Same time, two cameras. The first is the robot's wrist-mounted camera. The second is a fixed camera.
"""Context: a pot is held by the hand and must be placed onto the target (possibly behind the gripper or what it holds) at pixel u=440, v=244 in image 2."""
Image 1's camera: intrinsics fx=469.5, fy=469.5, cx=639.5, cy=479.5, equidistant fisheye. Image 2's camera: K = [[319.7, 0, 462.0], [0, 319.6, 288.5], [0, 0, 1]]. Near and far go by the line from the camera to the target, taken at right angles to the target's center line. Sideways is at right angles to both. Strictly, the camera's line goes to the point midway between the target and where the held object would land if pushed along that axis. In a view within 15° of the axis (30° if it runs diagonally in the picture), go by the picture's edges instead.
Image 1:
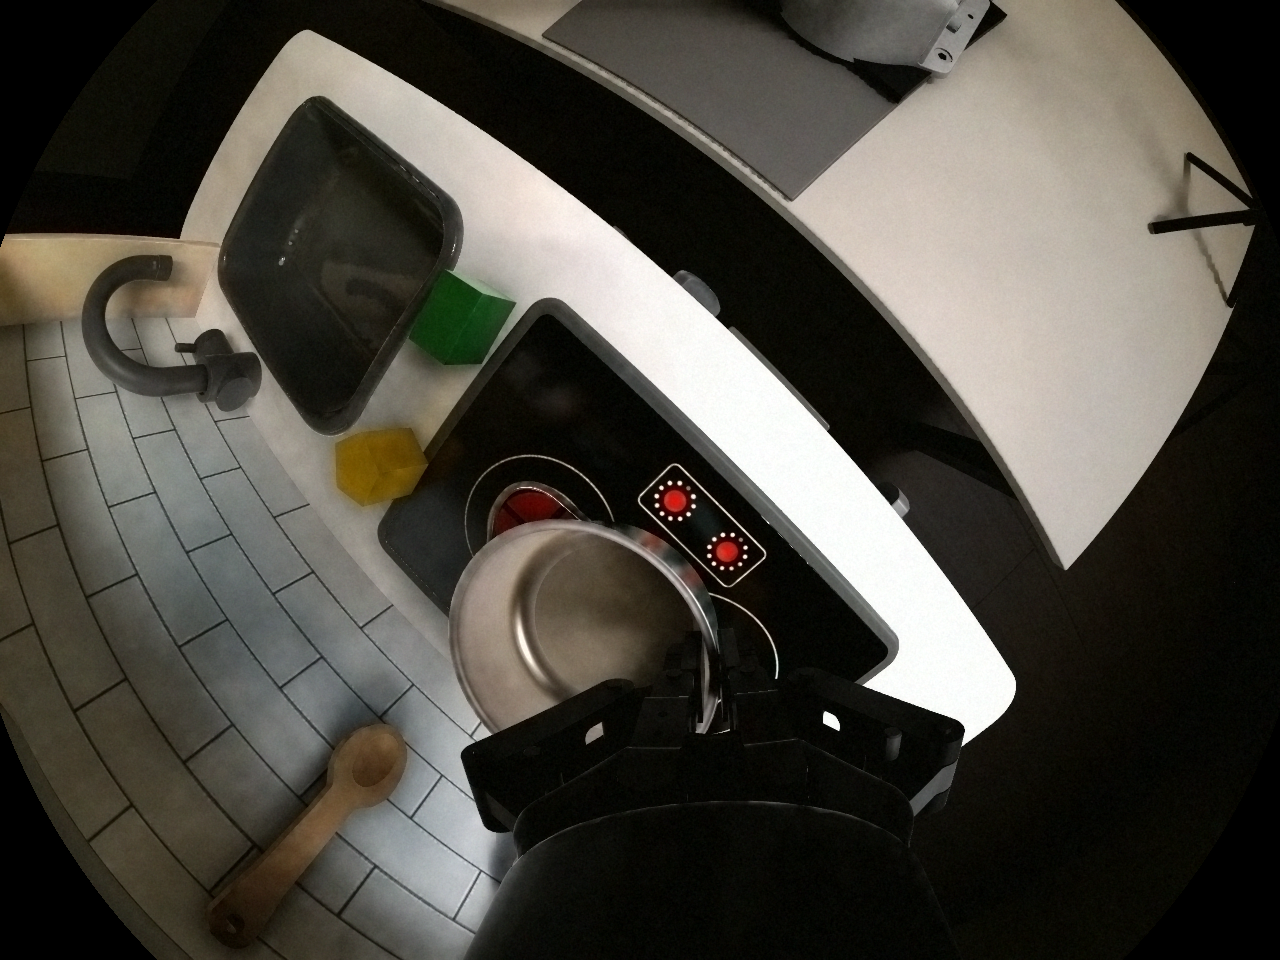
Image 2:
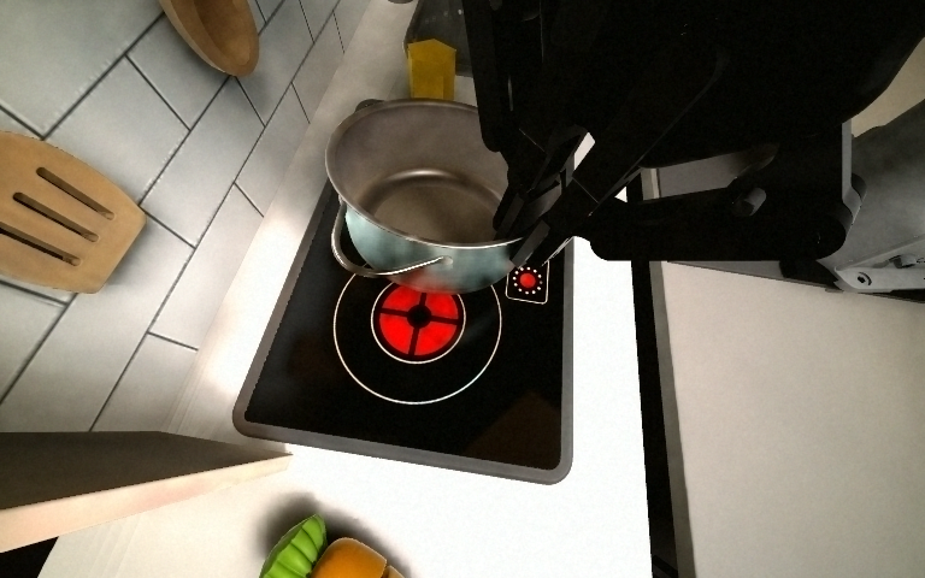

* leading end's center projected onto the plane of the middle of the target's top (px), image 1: (619, 607)

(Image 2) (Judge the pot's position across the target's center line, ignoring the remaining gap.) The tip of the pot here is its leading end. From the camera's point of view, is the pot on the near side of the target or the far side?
The near side.

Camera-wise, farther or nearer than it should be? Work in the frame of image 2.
Nearer
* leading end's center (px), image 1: (610, 627)
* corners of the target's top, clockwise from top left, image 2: (366, 102), (567, 132), (560, 472), (240, 421)
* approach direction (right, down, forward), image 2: [-0.05, 0.40, 0.92]
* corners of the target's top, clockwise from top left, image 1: (545, 307), (893, 652), (672, 793), (381, 537)
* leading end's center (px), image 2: (439, 229)

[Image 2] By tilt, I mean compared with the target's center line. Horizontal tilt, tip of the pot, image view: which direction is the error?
Left
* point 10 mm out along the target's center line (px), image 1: (613, 613)
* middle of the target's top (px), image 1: (617, 604)
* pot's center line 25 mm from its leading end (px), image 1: (592, 644)
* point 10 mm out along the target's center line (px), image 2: (440, 236)
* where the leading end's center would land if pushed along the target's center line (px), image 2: (439, 246)

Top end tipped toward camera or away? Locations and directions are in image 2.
away

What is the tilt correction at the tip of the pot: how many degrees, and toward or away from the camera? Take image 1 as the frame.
9° toward the camera

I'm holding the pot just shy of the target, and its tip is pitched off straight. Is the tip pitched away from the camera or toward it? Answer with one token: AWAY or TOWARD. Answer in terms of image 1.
AWAY
